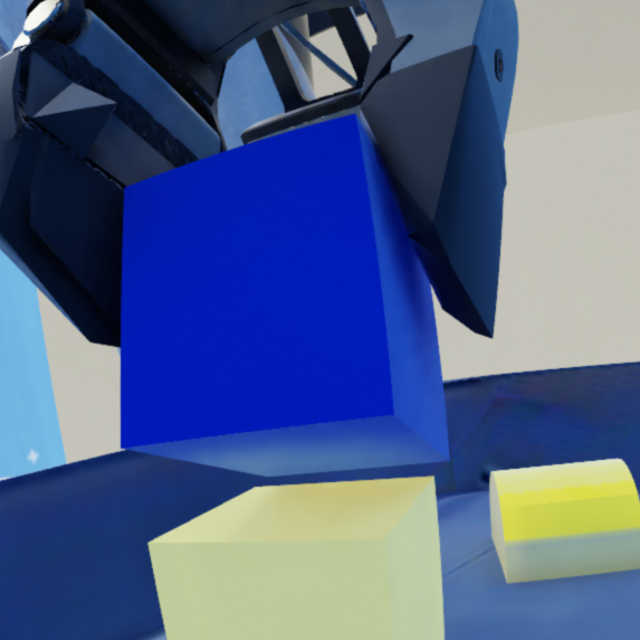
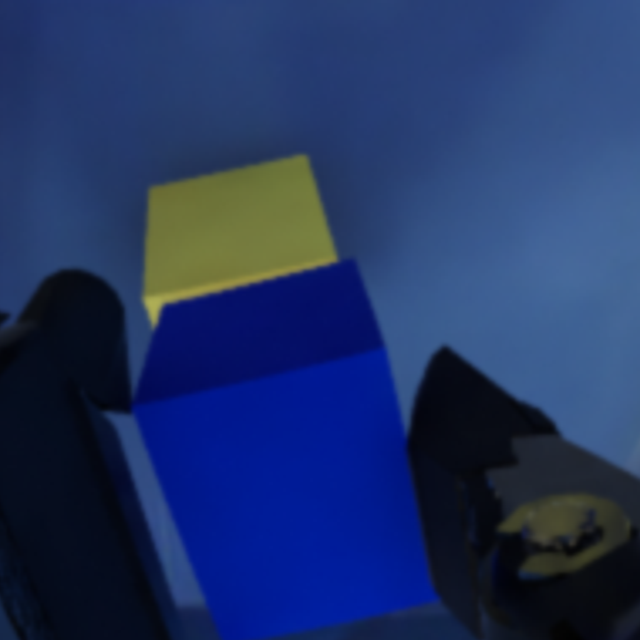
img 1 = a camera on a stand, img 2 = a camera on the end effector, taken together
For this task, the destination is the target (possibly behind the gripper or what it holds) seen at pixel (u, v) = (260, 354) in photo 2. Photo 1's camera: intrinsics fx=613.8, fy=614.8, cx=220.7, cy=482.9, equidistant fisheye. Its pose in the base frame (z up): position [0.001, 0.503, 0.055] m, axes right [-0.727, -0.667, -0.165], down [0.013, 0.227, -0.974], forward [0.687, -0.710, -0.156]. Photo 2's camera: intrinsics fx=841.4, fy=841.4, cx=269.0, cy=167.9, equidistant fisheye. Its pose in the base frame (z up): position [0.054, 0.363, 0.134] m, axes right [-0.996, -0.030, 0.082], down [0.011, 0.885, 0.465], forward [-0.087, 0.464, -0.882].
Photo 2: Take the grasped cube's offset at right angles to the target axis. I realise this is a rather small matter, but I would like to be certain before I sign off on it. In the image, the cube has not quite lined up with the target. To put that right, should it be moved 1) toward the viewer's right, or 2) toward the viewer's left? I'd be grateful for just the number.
2

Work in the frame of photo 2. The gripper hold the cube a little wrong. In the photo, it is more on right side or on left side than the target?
Right side

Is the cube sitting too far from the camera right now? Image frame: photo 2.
Yes

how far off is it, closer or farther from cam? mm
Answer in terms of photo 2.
farther, 2.4 mm

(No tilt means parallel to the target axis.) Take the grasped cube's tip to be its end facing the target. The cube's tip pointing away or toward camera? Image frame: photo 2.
away

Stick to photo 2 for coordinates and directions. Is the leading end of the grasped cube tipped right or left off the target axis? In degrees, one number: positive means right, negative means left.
2

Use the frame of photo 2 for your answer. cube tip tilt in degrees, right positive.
2

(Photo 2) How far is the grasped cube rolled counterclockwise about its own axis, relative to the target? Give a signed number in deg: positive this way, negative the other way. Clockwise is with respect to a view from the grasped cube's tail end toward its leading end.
2

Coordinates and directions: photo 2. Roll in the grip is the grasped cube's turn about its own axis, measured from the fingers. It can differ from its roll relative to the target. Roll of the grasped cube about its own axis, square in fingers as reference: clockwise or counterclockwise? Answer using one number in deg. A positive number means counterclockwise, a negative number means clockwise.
1
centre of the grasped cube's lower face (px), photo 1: (312, 455)
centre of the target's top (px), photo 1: (304, 506)
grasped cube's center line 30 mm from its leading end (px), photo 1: (295, 220)
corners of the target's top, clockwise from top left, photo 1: (144, 543), (254, 487), (435, 474), (385, 537)
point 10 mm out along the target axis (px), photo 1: (292, 425)
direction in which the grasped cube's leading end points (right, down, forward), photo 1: [0.03, 0.99, -0.10]
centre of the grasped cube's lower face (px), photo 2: (289, 394)
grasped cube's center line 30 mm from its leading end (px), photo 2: (297, 515)
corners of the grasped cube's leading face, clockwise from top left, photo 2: (162, 304), (354, 257), (404, 471), (230, 511)
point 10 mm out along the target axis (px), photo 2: (265, 401)
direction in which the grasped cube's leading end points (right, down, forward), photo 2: [-0.01, -0.20, 0.98]
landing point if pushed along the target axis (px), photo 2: (284, 364)
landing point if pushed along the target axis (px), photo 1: (320, 511)

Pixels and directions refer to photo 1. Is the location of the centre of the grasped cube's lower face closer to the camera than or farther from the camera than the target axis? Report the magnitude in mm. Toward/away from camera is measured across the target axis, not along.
closer, 3.7 mm
